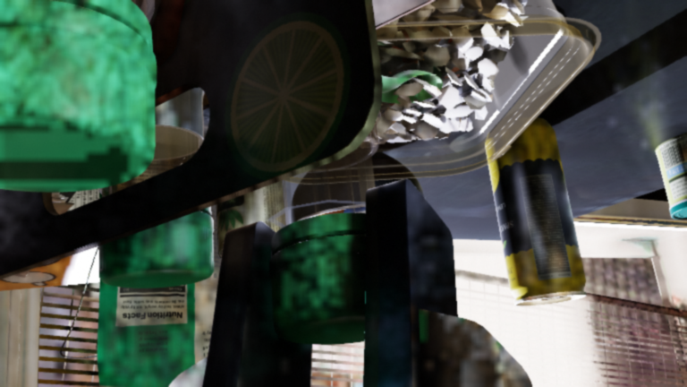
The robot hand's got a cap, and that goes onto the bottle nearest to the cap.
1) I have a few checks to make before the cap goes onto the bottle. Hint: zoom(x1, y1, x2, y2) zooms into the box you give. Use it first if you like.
zoom(200, 117, 470, 387)
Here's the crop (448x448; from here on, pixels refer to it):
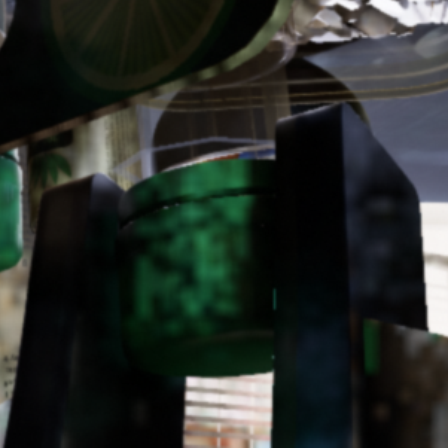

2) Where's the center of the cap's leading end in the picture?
x=228, y=200

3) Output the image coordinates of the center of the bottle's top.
x=203, y=164

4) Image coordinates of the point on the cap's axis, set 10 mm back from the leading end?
x=236, y=286

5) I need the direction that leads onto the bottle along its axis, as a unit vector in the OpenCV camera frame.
[-0.10, -0.95, 0.29]

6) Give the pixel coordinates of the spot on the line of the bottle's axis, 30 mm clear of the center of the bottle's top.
x=229, y=440

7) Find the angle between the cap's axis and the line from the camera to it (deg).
70

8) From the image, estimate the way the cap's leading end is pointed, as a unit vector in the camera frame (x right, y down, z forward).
[-0.08, -0.91, 0.40]

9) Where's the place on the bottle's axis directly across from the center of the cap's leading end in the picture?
x=206, y=198

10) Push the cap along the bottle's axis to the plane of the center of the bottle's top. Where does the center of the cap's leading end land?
x=225, y=166

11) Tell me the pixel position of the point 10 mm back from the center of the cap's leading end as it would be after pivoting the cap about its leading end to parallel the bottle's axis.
x=237, y=288

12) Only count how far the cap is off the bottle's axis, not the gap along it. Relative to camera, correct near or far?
Near

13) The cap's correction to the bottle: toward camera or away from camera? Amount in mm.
Toward camera, 1.7 mm.

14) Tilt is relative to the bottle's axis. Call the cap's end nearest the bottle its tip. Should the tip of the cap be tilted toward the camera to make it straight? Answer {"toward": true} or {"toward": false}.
{"toward": true}

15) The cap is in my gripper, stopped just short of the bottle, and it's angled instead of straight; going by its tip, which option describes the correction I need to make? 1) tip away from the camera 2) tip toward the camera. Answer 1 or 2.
2
